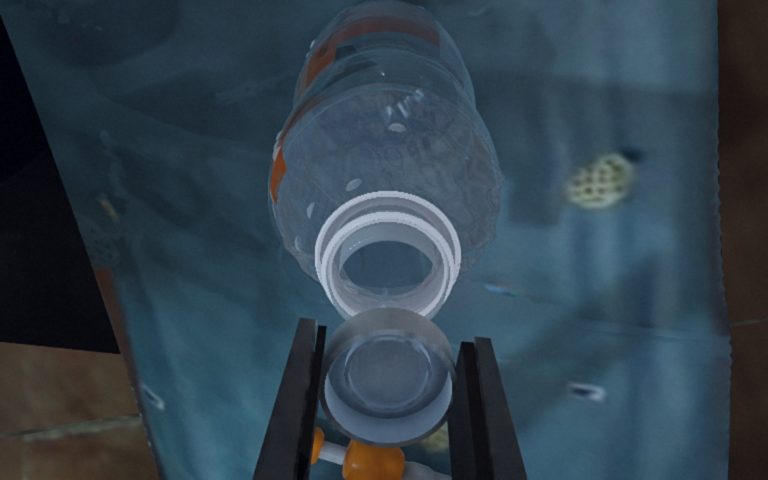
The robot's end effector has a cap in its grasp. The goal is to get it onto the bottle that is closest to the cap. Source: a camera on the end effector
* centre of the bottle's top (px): [388, 286]
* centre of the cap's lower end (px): [387, 364]
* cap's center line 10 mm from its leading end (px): [388, 385]
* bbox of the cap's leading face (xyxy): [322, 305, 453, 418]
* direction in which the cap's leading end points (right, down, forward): [0.00, -0.37, 0.93]
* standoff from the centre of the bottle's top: 5.3 mm
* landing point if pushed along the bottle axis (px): [387, 352]
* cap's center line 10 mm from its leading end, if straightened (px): [388, 388]

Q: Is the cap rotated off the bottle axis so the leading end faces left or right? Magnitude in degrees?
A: 0.2° left

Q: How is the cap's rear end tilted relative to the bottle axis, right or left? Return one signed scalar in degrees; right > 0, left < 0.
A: 0.2

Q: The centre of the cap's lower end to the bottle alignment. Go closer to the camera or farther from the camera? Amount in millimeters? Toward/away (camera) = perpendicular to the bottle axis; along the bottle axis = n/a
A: 20.3 mm closer

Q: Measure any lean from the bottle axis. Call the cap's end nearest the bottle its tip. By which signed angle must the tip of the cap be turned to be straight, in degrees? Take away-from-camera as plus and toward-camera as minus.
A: -3.8°

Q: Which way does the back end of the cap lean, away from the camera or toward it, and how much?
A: Toward the camera, 3.8 degrees.
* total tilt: 3.8°
